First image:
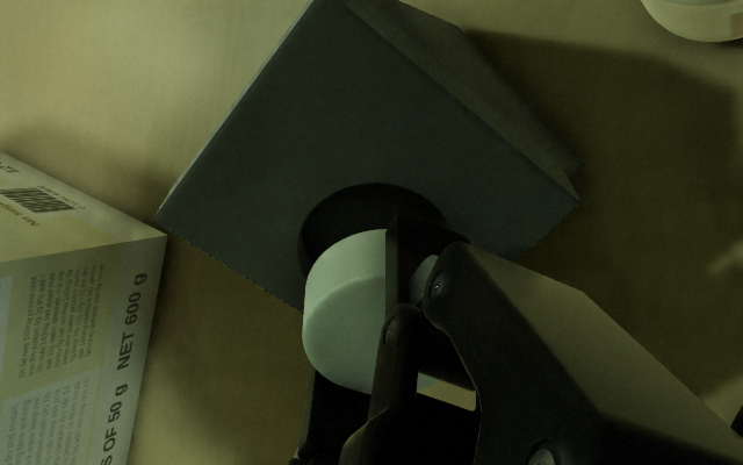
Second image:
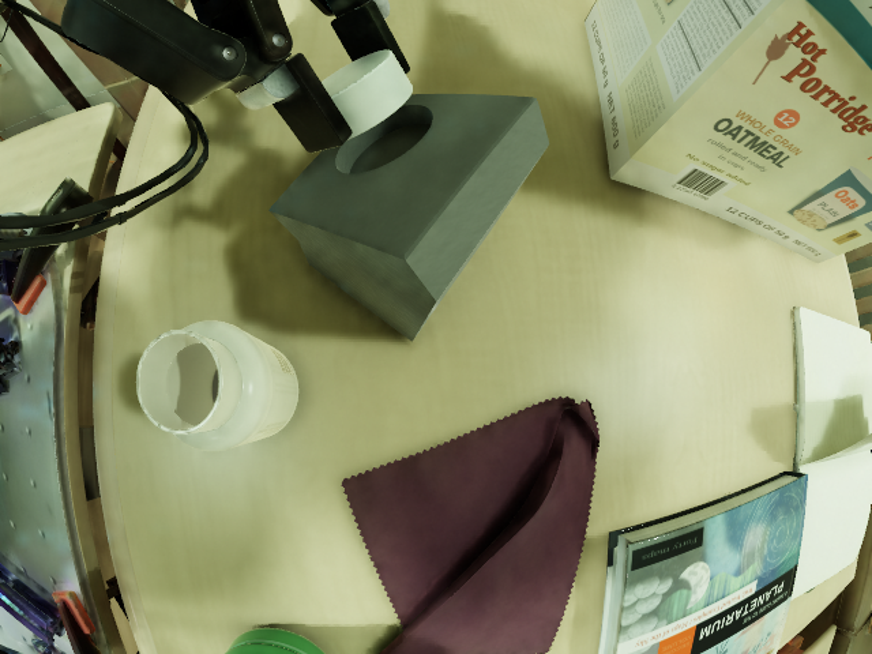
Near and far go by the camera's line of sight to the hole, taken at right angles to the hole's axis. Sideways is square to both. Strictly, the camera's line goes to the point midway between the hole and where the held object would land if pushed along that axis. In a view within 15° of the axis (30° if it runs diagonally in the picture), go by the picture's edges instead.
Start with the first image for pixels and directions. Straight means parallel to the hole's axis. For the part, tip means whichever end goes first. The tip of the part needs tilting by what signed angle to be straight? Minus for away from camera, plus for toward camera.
-5°

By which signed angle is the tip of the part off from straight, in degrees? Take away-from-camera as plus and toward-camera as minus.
-5°

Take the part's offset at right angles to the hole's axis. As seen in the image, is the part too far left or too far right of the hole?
Too far right

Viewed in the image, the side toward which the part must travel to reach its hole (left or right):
Left

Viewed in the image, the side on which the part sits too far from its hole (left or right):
Right

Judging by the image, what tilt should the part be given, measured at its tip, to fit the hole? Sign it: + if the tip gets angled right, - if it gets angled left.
2°

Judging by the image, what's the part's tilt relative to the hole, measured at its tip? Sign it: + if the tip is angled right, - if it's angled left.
-2°

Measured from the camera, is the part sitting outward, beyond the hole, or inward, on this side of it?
Outward
